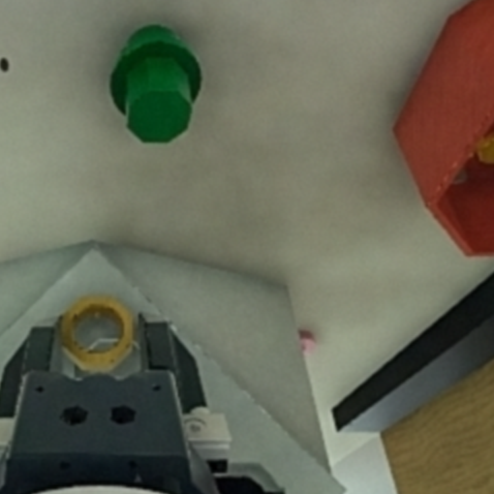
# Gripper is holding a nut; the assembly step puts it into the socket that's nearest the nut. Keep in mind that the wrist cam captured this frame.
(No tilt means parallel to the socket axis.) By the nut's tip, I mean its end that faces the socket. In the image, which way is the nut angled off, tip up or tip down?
Tip down

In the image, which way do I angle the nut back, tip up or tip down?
Tip up

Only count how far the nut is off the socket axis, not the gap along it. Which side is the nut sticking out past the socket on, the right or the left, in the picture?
left

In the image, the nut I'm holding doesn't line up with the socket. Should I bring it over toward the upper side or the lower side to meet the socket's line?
lower

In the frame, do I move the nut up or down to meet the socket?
down
